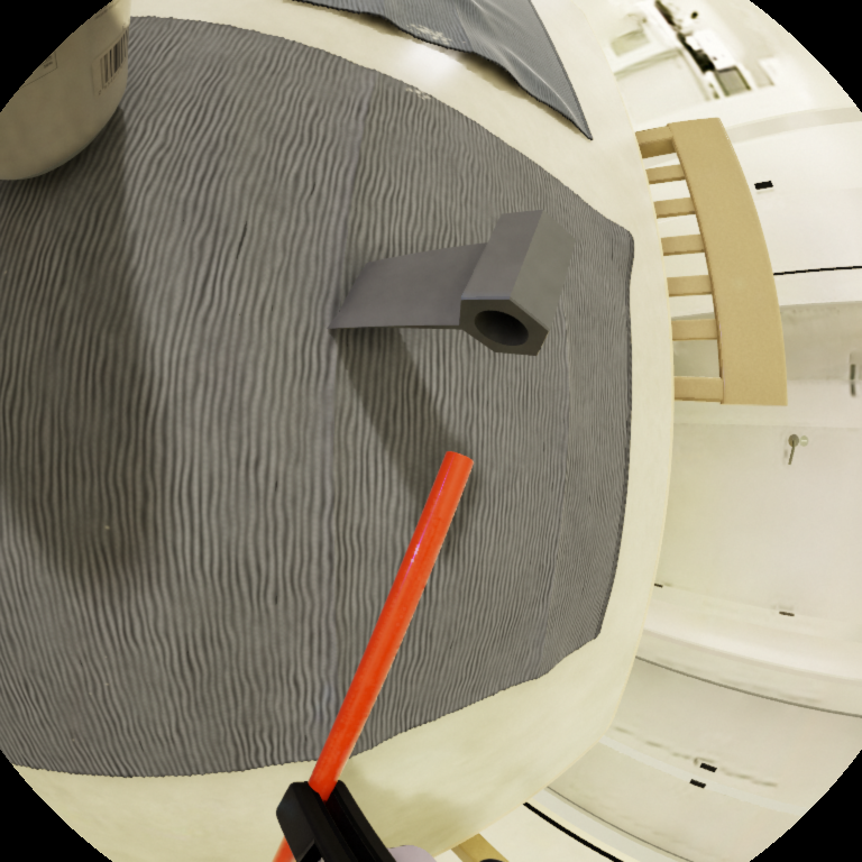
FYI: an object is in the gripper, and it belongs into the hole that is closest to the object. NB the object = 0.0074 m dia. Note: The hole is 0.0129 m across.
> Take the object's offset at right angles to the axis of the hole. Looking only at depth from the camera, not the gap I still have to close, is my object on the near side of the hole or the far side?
It's on the far side.
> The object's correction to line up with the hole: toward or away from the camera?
Toward
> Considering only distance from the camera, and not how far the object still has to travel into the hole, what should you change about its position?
Move it closer to the camera
